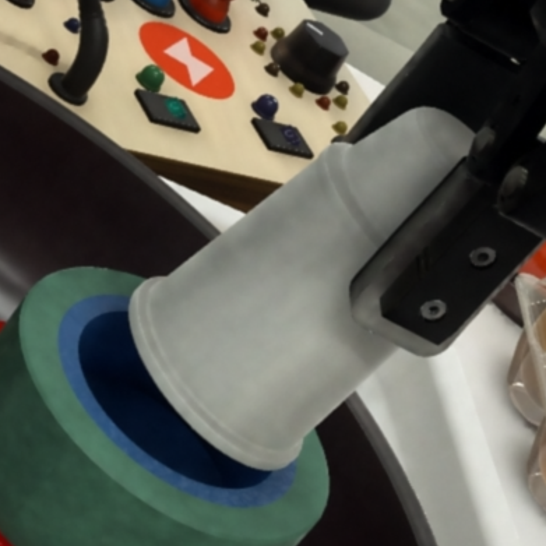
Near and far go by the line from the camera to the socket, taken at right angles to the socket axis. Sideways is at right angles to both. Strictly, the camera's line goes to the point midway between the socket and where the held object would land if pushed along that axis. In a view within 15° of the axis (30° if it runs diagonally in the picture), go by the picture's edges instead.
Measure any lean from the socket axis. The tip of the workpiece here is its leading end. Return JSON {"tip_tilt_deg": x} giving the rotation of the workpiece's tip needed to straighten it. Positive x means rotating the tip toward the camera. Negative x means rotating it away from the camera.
{"tip_tilt_deg": -5}

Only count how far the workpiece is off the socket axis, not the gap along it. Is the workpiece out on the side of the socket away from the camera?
Yes

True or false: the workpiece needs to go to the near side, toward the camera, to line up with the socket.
True

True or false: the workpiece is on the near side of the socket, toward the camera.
False

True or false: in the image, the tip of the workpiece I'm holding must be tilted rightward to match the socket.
True

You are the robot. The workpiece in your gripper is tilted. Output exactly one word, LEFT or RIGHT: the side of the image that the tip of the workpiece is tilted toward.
LEFT

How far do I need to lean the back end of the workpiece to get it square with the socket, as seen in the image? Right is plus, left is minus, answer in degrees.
-9°

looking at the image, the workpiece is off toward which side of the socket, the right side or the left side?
the right side
